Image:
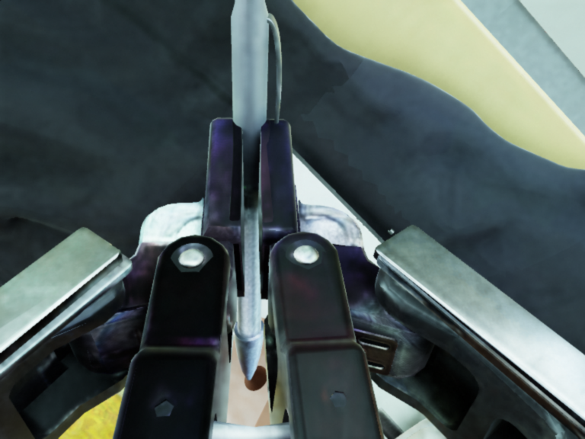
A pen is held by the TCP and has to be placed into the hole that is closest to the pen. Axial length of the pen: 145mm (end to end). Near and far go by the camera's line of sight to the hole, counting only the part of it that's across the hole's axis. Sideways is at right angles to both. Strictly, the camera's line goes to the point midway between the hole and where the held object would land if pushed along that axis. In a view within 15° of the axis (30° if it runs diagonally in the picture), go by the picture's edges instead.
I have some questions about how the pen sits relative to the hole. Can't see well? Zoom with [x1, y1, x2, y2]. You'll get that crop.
[170, 300, 300, 430]
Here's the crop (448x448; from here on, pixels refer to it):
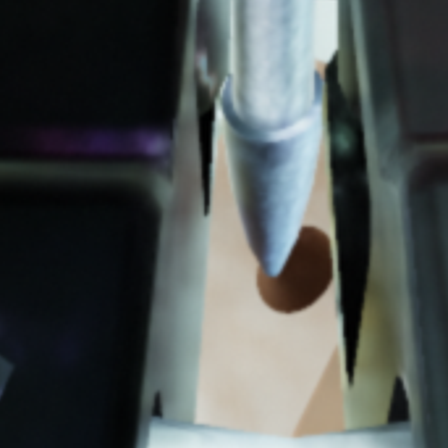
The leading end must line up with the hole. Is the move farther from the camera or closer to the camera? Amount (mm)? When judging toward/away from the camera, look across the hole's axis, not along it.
1.1 mm closer
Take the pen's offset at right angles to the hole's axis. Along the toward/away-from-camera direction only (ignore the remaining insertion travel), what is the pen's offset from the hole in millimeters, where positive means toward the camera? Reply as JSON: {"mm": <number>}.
{"mm": -1.1}
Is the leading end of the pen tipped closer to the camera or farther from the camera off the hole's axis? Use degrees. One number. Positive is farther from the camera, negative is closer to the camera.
11
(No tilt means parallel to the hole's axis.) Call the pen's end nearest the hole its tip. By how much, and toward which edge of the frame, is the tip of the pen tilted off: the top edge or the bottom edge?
24° toward the bottom edge
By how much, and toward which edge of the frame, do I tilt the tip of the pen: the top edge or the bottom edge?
24° toward the top edge
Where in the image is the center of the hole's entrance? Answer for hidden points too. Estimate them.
[296, 269]
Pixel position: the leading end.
[271, 268]
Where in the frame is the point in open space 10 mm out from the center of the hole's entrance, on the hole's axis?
[255, 233]
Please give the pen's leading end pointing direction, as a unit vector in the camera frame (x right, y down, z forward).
[-0.05, 0.72, 0.69]
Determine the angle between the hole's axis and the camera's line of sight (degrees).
32
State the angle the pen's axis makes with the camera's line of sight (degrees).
31
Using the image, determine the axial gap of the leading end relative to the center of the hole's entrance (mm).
1.9
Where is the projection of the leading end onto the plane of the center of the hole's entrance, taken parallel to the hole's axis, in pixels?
[279, 274]
